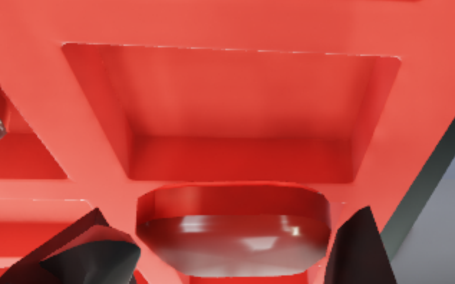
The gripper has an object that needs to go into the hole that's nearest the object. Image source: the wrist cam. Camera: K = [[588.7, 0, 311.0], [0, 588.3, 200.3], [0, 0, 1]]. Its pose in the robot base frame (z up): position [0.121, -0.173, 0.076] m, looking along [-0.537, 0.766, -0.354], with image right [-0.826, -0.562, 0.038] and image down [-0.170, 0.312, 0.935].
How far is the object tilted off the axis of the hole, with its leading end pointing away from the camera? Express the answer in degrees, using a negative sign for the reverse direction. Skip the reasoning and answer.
-3

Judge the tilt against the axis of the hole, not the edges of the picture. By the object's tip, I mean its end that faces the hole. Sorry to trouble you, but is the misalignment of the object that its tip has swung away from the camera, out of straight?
No

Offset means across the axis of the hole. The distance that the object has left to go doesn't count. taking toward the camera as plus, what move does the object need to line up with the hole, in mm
+3 mm

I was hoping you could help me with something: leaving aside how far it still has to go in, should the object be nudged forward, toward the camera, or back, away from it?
forward

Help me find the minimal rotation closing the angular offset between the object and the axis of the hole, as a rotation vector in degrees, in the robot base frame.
[3, 1, 0]

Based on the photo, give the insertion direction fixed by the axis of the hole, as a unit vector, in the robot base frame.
[0.00, 0.00, -1.00]

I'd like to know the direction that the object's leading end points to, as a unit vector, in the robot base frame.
[0.02, -0.05, -1.00]

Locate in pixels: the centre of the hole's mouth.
(241, 131)

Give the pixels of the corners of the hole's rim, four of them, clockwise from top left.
(57, 44), (409, 54), (353, 184), (127, 183)

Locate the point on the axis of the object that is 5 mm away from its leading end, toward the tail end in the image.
(239, 235)

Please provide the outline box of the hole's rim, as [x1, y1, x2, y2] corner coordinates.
[57, 44, 409, 184]

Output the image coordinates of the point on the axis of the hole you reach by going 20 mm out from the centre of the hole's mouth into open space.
(240, 231)

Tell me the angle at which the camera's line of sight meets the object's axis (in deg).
73 deg

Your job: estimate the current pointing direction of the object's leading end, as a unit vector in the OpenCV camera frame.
[-0.03, -0.95, 0.31]

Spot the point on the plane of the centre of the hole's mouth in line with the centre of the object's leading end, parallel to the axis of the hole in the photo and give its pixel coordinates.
(239, 137)
